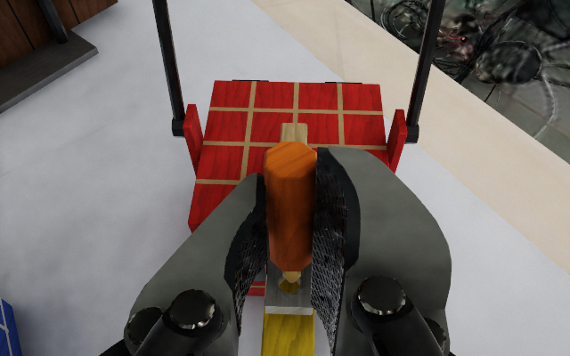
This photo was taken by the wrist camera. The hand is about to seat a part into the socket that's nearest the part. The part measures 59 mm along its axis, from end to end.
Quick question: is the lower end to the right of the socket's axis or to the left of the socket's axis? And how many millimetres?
0.7 mm right
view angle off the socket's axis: 23°
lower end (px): (291, 278)
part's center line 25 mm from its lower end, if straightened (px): (292, 244)
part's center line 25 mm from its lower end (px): (291, 236)
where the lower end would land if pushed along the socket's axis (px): (291, 281)
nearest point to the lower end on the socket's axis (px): (289, 278)
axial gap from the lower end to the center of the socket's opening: 2.4 mm
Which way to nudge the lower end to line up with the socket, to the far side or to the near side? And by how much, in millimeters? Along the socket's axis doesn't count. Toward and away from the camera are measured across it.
0.1 mm to the near side
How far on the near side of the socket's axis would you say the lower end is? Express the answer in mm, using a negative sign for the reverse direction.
-0.1
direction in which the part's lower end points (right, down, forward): [0.02, 0.66, 0.75]
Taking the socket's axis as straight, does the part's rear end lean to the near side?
no
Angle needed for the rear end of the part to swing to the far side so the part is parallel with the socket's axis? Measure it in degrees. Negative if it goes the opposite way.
-6
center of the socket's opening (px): (289, 281)
